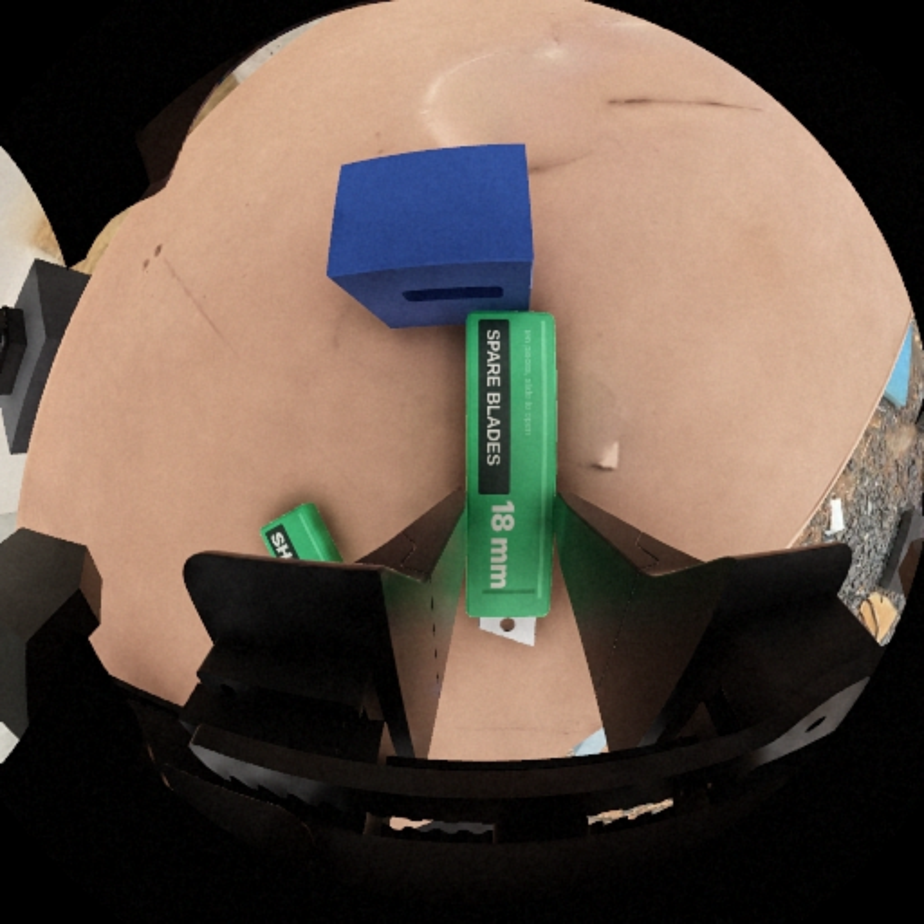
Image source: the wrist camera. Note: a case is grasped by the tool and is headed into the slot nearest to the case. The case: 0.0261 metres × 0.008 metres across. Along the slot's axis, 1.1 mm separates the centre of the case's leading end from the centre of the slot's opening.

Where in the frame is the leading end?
(510, 313)
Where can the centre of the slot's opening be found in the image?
(452, 293)
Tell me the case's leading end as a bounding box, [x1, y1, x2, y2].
[467, 309, 552, 318]
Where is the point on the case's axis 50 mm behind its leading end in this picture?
(510, 480)
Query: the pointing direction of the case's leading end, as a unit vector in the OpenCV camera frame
[0.00, -1.00, -0.05]
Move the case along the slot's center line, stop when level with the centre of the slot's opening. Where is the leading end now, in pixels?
(510, 310)
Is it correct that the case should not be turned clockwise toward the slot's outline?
Yes
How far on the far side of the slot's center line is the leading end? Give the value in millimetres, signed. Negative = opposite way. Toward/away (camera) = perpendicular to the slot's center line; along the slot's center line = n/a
+14
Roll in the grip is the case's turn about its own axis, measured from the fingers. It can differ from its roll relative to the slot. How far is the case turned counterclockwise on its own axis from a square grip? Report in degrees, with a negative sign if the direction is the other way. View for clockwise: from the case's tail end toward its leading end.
0
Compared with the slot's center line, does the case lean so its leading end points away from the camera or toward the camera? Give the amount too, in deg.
0 degrees
